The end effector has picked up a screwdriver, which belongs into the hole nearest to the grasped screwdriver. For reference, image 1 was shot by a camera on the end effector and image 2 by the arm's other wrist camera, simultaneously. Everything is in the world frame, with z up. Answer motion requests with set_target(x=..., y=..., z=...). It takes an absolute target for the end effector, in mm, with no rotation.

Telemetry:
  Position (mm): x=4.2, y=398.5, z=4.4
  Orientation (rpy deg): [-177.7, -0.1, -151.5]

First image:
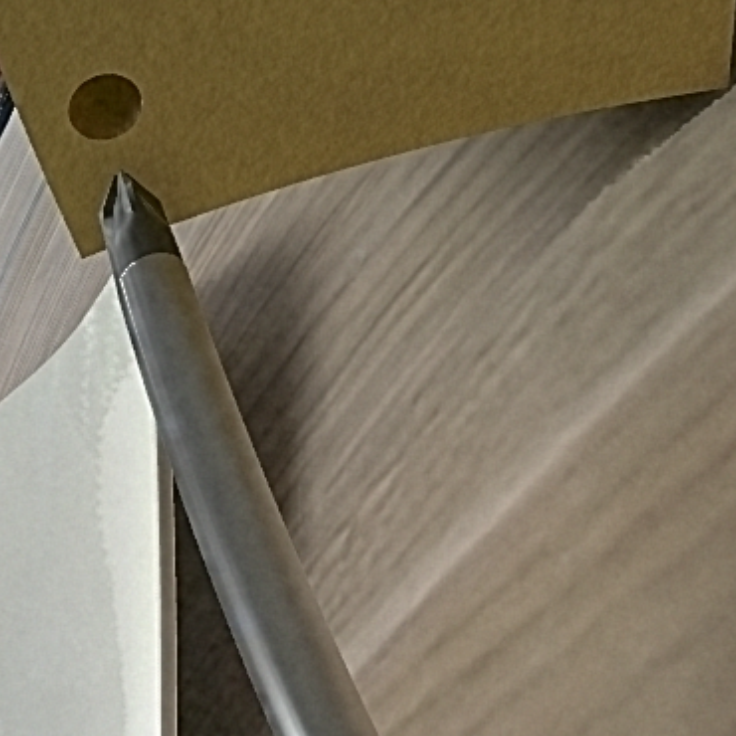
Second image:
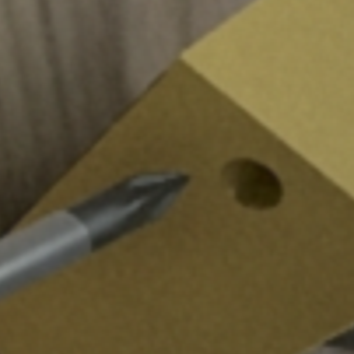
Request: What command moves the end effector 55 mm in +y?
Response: set_target(x=4.2, y=453.5, z=4.4)
